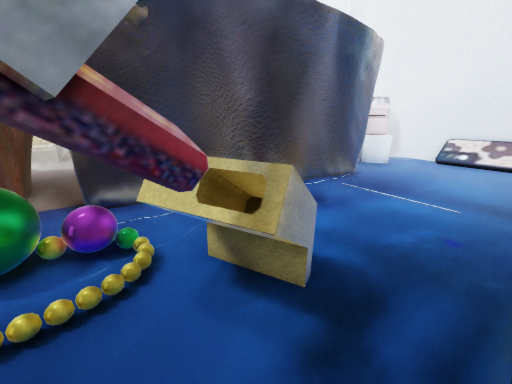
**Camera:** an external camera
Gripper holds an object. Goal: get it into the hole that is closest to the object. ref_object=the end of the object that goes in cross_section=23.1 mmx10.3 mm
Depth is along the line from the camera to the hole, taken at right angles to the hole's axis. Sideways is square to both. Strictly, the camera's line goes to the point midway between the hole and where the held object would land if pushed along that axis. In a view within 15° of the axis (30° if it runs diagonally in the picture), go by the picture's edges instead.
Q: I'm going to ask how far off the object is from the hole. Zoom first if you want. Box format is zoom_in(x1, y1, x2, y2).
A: zoom_in(30, 0, 320, 290)
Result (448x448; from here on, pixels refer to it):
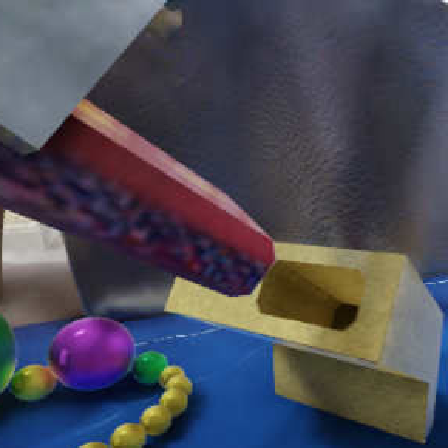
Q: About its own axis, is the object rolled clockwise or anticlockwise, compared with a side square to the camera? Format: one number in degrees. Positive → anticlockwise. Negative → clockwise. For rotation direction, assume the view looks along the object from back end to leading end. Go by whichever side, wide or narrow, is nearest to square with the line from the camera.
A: -12
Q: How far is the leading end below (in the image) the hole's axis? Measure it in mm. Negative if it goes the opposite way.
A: -0.6
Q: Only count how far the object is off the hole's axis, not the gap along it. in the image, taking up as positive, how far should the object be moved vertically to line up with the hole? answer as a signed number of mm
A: -0.6 mm
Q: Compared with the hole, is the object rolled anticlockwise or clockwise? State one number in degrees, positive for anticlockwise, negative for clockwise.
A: -29
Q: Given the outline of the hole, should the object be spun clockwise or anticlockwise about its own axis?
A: Anticlockwise
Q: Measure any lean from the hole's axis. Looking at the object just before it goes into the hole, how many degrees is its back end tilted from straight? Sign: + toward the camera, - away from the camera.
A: -9°
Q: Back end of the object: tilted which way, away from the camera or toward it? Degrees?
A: Away from the camera, 9°
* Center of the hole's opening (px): [307, 292]
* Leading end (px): [239, 246]
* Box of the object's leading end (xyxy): [200, 198, 288, 306]
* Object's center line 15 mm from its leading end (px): [151, 198]
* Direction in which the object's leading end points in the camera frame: [0.52, 0.31, 0.79]
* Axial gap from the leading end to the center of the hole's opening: 23.7 mm
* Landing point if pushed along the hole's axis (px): [308, 289]
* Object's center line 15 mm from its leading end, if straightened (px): [161, 199]
